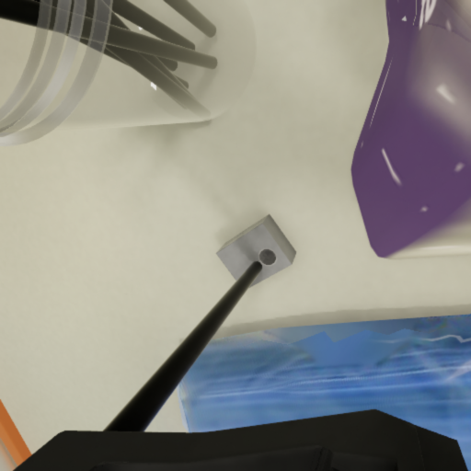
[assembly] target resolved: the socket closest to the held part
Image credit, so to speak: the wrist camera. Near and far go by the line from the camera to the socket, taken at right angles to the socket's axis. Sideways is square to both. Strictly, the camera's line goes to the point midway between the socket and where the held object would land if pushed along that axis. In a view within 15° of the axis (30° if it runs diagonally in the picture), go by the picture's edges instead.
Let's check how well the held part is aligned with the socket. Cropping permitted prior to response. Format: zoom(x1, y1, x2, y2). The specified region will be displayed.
zoom(220, 220, 320, 320)
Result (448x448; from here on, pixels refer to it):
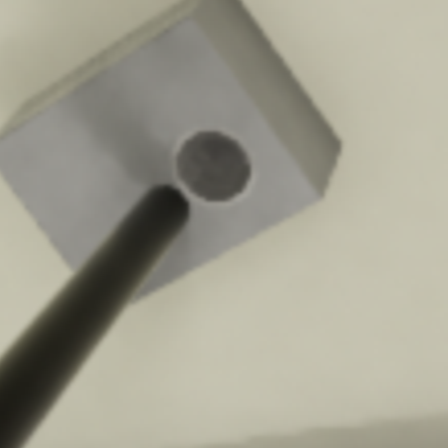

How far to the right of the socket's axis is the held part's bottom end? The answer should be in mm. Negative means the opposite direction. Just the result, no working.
-3.5

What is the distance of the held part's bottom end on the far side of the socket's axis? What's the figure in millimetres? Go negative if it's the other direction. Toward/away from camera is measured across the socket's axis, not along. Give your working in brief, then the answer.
Leading end at [164, 210], socket at [213, 166]
Gap along the axis ≈ 11.4 mm
Pushed straight in, it lands at [180, 182]
Its miss has a component of 30.2 px further from the camera
Scale that way ≈ 5.18 px/mm
Offset = 30.2 / 5.18 = 5.8 mm
Answer: 5.8

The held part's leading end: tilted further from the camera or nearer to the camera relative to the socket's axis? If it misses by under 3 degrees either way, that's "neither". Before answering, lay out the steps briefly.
If it were straight, the held part would be seen about 29° from end-on
It's seen about 20° from end-on
Its tail end leans 29 - 20 = 9° nearer to the camera, so its leading end points further from the camera
Answer: Further

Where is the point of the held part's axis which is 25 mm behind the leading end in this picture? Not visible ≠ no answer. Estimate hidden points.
[129, 253]

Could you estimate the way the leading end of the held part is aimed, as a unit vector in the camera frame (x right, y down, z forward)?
[0.27, -0.17, 0.95]

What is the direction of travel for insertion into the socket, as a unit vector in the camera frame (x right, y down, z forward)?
[0.30, -0.33, 0.89]
